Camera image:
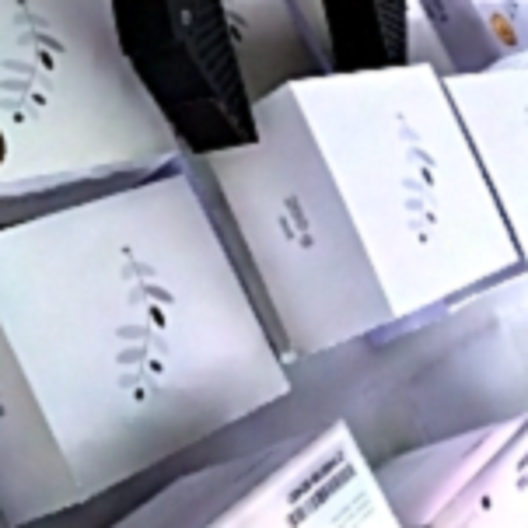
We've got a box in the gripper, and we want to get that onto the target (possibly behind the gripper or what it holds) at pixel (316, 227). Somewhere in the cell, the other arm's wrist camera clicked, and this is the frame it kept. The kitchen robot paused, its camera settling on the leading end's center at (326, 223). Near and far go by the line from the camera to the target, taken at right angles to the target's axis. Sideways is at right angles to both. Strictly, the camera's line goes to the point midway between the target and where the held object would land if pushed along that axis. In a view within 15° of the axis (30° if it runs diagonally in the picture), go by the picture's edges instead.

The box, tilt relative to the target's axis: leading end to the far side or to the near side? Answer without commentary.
Near side
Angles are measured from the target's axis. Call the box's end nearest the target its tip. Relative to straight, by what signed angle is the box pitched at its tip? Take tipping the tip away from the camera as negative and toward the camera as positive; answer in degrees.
+3.1°
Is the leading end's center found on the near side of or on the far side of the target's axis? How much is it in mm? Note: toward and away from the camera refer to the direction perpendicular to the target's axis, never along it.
Can't tell exactly from this view: somewhere between 5 mm to the near side and 5 mm to the far side. A closer look or another angle would help.
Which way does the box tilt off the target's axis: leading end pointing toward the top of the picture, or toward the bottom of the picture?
Up
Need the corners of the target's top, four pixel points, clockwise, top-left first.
(180, 148), (341, 113), (430, 298), (282, 365)
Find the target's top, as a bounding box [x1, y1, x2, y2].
[180, 113, 430, 365]
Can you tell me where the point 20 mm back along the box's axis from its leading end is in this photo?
(363, 203)
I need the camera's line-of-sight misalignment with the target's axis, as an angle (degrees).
51.4 degrees
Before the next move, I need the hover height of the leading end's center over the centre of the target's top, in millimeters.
5 mm
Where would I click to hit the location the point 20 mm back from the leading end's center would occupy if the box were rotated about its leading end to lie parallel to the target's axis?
(361, 202)
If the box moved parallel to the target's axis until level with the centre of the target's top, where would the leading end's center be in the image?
(318, 227)
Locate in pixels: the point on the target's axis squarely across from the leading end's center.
(324, 223)
